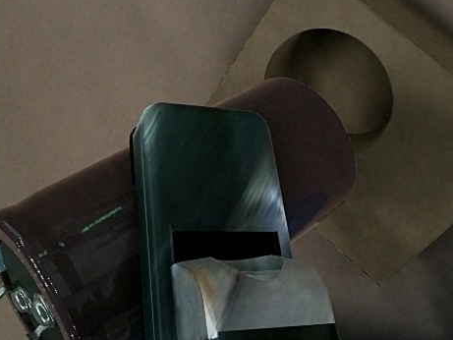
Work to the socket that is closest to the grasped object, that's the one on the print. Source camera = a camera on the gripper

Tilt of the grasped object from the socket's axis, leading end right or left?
right
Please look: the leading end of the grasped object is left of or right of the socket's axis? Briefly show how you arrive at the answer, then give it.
Leading end at (301, 144), socket at (325, 95)
Gap along the axis ≈ 26.4 mm
Pushed straight in, it lands at (340, 103)
Its miss has a component of 16.1 px right
Scale that way ≈ 3.95 px/mm
Offset = 16.1 / 3.95 = 4.1 mm
So: right
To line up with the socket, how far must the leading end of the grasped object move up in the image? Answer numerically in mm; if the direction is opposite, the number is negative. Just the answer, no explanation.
+1.5
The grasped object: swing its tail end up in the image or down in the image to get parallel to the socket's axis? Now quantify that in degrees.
8° up
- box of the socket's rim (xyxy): [263, 28, 392, 158]
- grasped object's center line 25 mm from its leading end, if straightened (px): (247, 197)
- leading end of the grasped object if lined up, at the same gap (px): (283, 134)
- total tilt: 23°
